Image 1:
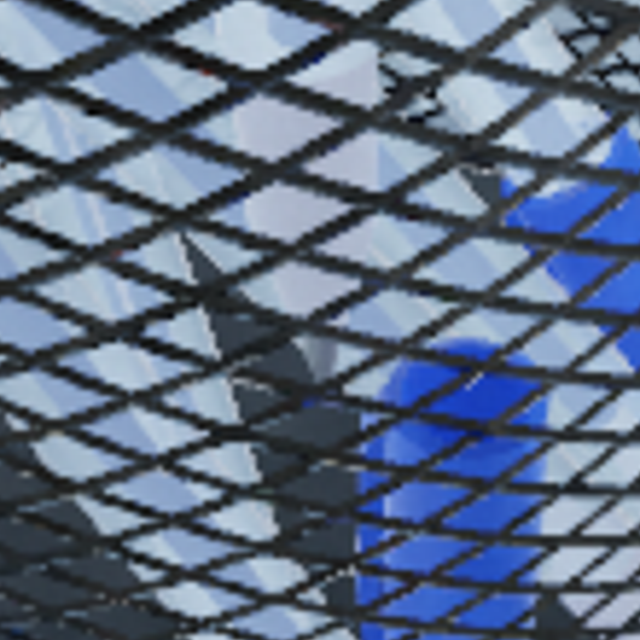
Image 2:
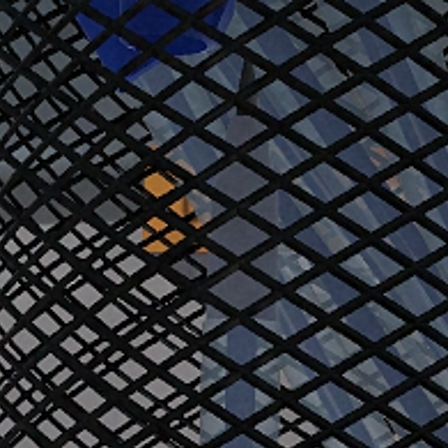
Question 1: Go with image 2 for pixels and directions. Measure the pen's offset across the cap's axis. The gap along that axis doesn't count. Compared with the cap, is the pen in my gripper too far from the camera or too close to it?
It's too close to the camera.
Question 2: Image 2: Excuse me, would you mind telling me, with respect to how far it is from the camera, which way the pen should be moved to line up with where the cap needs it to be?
Farther from the camera
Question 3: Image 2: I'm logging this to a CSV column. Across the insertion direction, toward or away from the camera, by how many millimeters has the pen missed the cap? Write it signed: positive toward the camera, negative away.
2.2
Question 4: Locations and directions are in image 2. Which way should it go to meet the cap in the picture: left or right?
Left
